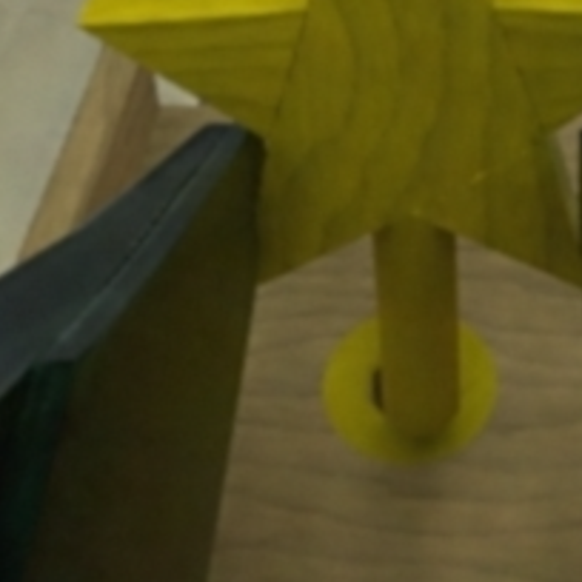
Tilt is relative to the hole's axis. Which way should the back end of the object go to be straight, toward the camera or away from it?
Toward the camera, by 3°.
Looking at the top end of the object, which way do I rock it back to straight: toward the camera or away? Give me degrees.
Toward the camera, 3°
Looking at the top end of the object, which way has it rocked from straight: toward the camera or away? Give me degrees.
Away from the camera, 3°
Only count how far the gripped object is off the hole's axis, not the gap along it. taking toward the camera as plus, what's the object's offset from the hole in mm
+6 mm
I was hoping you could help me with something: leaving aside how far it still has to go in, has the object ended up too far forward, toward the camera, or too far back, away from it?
forward
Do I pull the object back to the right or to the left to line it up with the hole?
left
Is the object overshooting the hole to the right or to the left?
right
